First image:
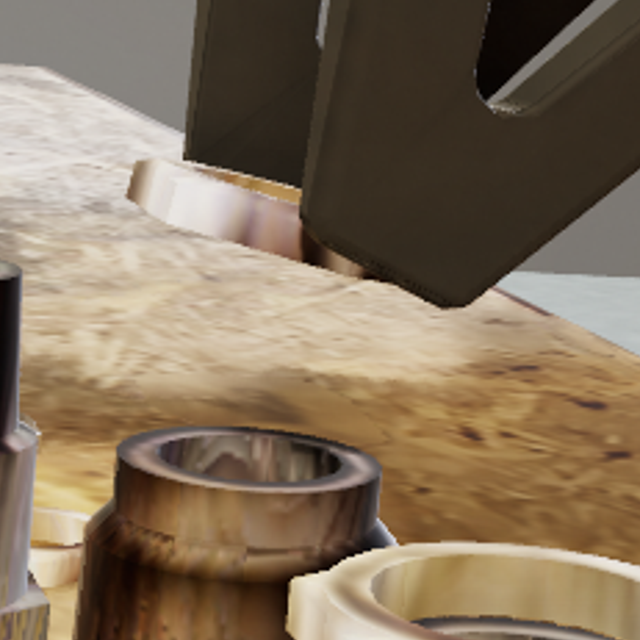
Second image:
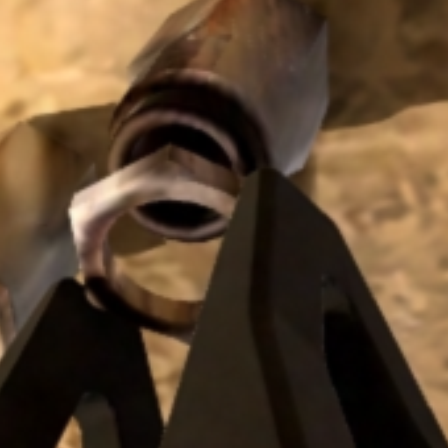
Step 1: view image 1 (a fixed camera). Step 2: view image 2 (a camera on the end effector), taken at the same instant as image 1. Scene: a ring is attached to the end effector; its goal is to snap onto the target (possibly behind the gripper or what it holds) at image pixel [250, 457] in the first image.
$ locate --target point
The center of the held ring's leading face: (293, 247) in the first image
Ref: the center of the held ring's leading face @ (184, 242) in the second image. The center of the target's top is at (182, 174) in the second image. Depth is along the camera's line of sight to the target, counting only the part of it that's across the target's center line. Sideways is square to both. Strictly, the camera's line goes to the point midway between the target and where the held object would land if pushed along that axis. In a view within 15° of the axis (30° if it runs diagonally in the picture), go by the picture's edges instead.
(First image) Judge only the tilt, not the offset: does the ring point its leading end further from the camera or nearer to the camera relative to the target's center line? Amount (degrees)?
Nearer, 4 deg
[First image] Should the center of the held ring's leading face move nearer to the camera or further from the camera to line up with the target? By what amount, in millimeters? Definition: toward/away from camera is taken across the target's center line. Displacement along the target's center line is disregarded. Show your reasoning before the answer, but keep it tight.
The first image: leading end at (293, 247), target at (250, 457)
The second image: leading end at (184, 242), target at (182, 174)
Let g be the gap along the axis, d the offset away from the first image's camera, and s the offset to the right in the first image
s ≈ 2.1 mm
In the first image it looks 17.1 mm out along the axis: 0.97 g + 0.24 d = 17.1
In the second image it looks 7.1 mm out along the axis: 0.51 g - 0.61 d + 0.61 s = 7.1
Solving: g = 16.6 mm, d = 4.3 mm
=> Nearer, 4.3 mm
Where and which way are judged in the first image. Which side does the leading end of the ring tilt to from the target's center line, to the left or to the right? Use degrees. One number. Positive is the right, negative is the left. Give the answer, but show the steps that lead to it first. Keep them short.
Leading end at (293, 247)
10 mm back along its center line: (327, 127)
If it were straight, that would be at (304, 123)
The difference has a component of 22.8 px to the right
At about 12.52 px/mm, that's 22.8 / 12.52 = 1.8 mm
Its rear end leans asin(1.8 / 10) = 10° that way, so its leading end points to the left
=> -10
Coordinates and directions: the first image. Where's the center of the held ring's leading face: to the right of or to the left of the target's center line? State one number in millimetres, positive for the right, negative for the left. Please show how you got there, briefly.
Leading end at (293, 247), target at (250, 457)
Gap along the axis ≈ 16.5 mm
Pushed straight on, it lands at (276, 446)
Its miss has a component of 25.7 px to the right
Scale that way ≈ 12.44 px/mm
Offset = 25.7 / 12.44 = 2.1 mm
=> 2.1
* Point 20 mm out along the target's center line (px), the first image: (270, 209)
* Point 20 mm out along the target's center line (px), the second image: (139, 246)
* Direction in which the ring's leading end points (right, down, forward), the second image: [0.11, -0.67, 0.74]
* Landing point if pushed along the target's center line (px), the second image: (215, 183)
